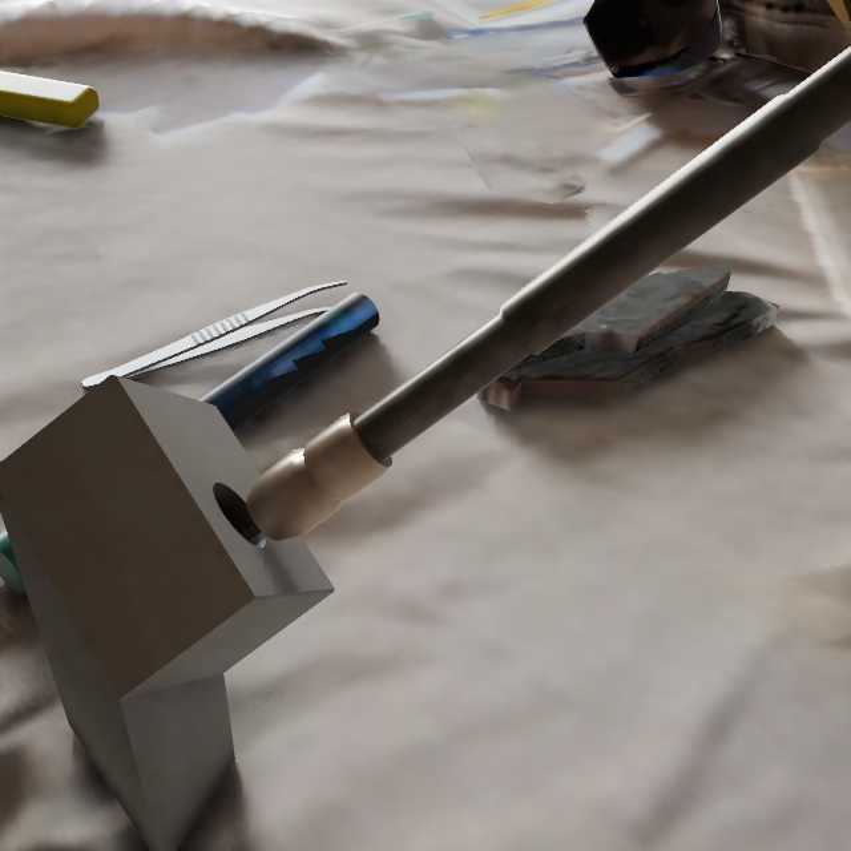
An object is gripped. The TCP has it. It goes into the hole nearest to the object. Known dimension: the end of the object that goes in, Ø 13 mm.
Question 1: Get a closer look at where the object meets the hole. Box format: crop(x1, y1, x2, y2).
crop(70, 370, 440, 740)
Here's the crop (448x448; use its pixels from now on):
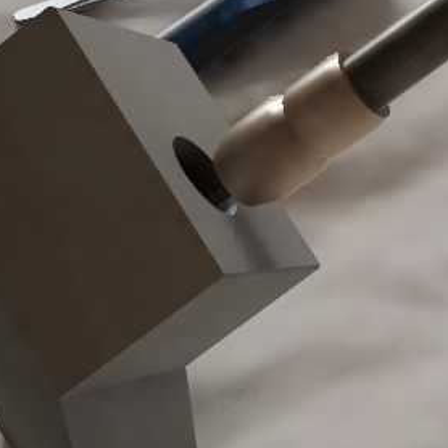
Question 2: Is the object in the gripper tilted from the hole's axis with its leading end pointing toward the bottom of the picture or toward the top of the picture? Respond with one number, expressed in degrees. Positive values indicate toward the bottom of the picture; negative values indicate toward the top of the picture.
0
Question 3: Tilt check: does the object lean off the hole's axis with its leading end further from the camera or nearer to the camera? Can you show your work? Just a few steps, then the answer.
If it were straight, the object would be seen about 73° from end-on
It's seen about 65° from end-on
Its rear end leans 73 - 65 = 8° nearer to the camera, so its leading end points further from the camera
Final answer: Further
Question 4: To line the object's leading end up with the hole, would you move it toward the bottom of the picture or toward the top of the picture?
Up
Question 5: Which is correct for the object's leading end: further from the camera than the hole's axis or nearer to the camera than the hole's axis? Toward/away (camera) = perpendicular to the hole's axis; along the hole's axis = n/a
Further
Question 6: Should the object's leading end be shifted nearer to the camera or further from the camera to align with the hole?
Nearer
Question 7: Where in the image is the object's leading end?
(231, 182)
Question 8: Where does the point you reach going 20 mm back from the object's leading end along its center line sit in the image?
(333, 106)
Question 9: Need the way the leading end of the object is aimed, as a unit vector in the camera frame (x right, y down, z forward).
[-0.78, 0.57, 0.27]
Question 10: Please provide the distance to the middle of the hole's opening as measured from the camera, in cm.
19.4 cm
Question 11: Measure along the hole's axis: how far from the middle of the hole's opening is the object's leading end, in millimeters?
1.0 mm
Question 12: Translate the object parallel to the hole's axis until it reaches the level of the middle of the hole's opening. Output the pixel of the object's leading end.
(225, 186)
